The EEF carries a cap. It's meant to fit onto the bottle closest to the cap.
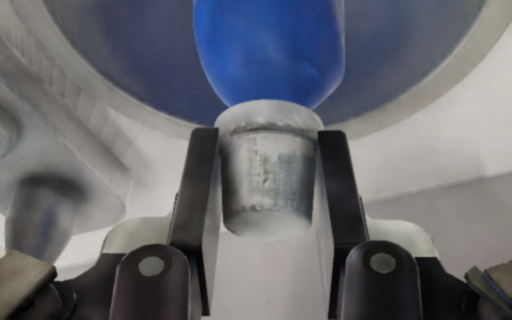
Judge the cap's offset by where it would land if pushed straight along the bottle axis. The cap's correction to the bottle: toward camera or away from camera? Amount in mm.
Away from camera, 2.8 mm.

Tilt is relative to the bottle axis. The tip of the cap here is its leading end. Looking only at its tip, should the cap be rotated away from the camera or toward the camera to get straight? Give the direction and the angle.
Away from the camera, 12°

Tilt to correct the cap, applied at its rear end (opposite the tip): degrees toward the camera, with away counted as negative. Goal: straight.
12°

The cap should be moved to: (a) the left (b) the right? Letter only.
a

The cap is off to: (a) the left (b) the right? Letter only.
b

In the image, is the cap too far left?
No
